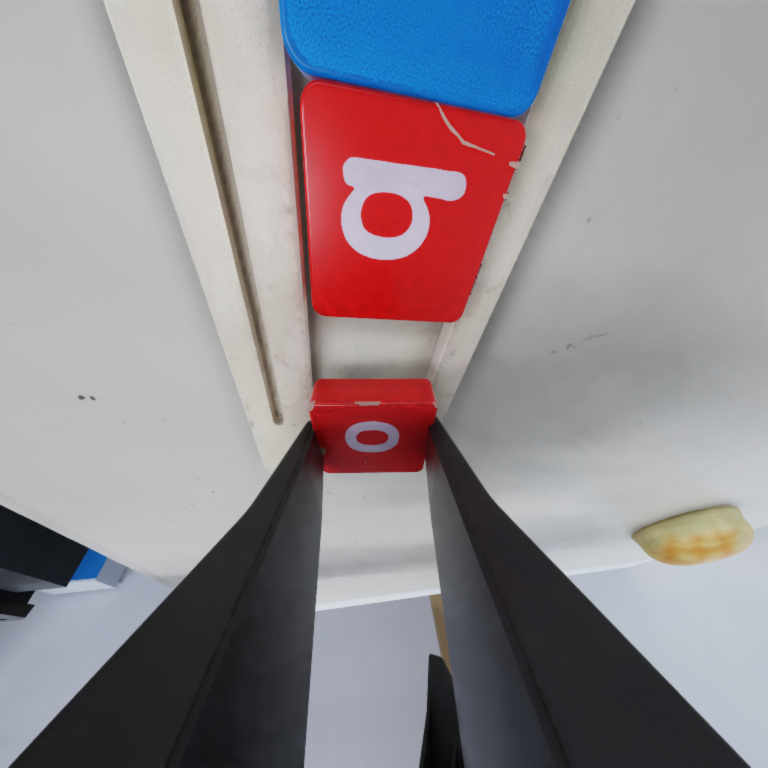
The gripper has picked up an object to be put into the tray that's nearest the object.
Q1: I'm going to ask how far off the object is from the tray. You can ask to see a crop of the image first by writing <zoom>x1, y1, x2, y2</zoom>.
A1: <zoom>200, 220, 560, 580</zoom>
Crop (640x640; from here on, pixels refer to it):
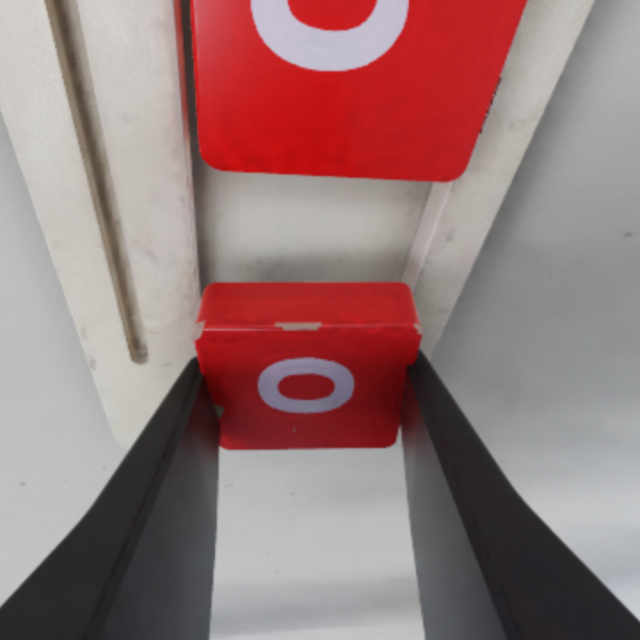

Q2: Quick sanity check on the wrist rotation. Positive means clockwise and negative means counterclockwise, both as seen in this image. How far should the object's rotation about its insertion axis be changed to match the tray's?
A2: 5.8°

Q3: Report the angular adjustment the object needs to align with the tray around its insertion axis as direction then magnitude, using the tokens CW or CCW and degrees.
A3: CW 5.8

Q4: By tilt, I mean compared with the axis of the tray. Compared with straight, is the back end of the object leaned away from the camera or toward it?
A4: Toward the camera

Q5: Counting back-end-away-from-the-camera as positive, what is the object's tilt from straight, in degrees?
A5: -2.6 degrees

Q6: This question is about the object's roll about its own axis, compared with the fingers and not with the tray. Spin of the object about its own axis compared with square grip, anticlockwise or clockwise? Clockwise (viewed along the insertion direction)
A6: clockwise

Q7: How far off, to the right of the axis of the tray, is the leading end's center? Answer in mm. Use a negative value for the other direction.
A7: 0.5

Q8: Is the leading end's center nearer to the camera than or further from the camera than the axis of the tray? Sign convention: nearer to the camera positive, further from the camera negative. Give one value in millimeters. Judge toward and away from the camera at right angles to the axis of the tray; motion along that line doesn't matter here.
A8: -1.7

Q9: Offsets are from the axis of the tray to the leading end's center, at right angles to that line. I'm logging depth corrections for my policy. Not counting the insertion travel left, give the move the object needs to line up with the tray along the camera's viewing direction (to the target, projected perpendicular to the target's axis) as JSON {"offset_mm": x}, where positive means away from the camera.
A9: {"offset_mm": -1.7}

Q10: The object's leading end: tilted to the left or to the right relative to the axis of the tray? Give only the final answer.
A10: right
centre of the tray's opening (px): [302, 332]
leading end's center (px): [307, 351]
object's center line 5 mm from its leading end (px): [307, 375]
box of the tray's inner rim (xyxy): [182, 134, 462, 439]
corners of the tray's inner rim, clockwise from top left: [182, 134], [462, 153], [361, 432], [206, 439]
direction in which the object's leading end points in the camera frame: [-0.04, -0.67, 0.74]
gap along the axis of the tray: 2.8 mm
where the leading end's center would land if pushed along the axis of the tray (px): [306, 338]
